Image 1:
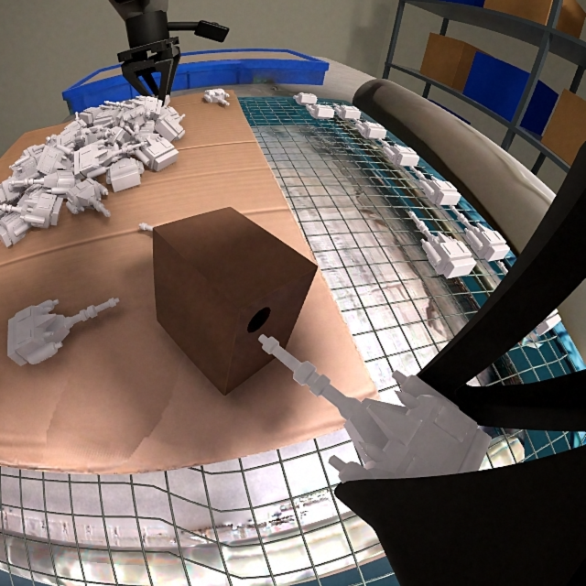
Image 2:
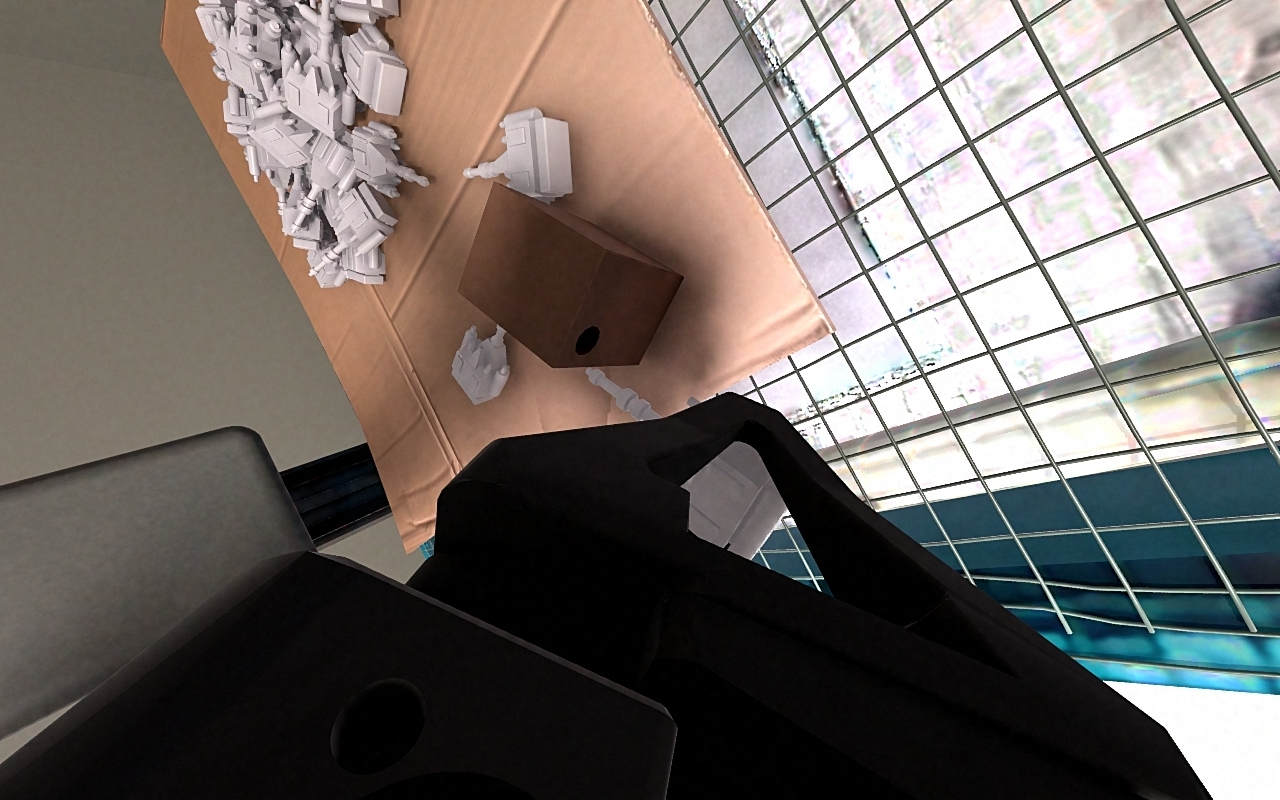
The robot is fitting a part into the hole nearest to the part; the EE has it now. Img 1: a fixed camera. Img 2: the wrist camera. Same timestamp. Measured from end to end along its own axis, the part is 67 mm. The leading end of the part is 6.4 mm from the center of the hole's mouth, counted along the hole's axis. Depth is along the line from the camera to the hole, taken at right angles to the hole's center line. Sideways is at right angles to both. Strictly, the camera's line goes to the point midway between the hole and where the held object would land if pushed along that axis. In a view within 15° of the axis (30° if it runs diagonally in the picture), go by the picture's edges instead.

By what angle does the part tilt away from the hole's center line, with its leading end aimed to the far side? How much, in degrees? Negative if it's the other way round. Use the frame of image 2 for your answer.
1

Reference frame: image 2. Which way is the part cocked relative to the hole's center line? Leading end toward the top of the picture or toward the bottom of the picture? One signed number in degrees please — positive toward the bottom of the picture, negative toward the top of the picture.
1

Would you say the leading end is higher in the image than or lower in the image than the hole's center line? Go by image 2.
Lower

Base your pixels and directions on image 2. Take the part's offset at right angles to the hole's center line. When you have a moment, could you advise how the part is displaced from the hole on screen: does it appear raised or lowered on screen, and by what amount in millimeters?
Lowered, 7.0 mm
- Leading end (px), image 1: (260, 337)
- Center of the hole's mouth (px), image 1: (259, 320)
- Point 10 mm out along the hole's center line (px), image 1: (282, 340)
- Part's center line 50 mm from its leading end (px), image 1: (406, 449)
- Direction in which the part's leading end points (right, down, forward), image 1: [-0.76, -0.55, 0.35]
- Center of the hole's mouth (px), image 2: (587, 340)
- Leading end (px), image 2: (588, 370)
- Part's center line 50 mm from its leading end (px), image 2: (724, 473)
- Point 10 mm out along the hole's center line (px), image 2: (611, 358)
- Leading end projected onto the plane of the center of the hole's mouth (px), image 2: (573, 359)
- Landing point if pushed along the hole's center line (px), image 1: (245, 323)

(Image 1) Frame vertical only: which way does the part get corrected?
Toward the top

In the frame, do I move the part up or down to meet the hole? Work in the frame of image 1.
up
